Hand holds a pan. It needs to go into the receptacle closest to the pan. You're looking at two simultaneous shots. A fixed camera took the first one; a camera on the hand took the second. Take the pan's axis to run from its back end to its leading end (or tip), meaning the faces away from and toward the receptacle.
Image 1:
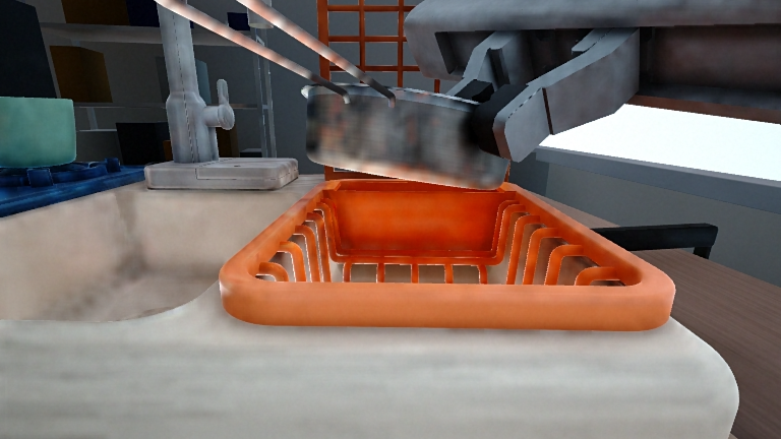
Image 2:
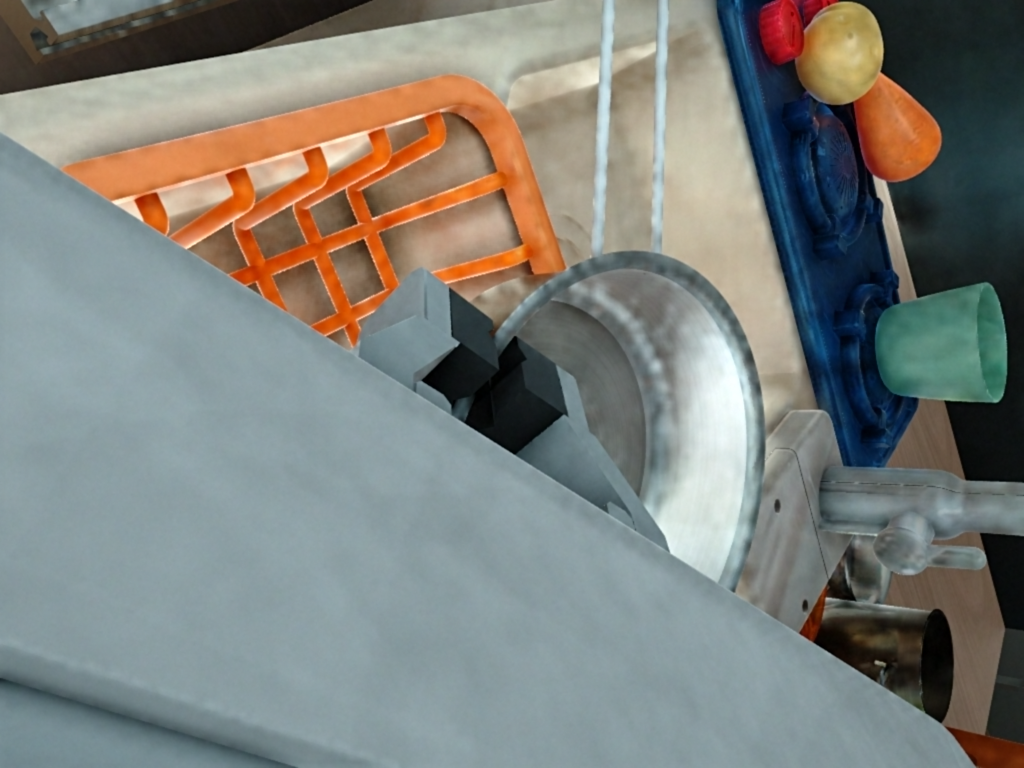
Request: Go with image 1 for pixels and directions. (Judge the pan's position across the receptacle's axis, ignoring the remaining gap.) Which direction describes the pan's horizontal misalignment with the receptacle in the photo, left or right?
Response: Left
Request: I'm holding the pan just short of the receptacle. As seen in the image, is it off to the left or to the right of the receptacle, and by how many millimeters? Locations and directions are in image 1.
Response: To the left, 10.0 mm
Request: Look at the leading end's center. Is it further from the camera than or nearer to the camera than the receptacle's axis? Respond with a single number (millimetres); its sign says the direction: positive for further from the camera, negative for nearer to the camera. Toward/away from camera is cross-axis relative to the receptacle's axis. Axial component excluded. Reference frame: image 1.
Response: 7.8
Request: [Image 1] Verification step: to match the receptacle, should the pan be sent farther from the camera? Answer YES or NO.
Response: NO
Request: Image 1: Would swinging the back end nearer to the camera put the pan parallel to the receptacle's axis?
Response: Yes
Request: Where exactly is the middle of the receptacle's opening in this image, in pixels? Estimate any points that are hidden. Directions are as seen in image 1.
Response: [423, 209]
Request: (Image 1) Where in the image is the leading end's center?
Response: [402, 175]
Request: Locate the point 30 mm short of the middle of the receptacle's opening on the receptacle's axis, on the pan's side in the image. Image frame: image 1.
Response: [425, 141]
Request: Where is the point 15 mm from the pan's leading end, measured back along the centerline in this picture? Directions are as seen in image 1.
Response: [407, 142]
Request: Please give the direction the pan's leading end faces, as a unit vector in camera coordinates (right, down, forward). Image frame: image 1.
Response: [-0.15, 0.98, 0.16]
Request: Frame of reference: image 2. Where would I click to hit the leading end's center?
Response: [533, 472]
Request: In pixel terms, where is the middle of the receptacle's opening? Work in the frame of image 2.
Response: [450, 461]
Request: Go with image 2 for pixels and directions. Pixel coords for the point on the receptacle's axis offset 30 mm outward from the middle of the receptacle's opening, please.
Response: [548, 463]
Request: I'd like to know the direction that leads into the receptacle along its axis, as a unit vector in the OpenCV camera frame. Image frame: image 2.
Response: [-0.71, 0.06, 0.70]
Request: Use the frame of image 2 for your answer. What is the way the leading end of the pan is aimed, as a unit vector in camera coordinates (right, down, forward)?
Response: [-0.65, -0.12, 0.75]
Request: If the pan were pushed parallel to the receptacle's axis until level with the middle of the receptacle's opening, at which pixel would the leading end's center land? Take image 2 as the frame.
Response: [490, 471]
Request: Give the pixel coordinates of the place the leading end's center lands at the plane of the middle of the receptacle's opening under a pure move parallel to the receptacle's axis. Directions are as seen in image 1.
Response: [402, 204]
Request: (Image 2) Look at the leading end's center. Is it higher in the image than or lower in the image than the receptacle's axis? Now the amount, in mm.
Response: 2.1 mm lower
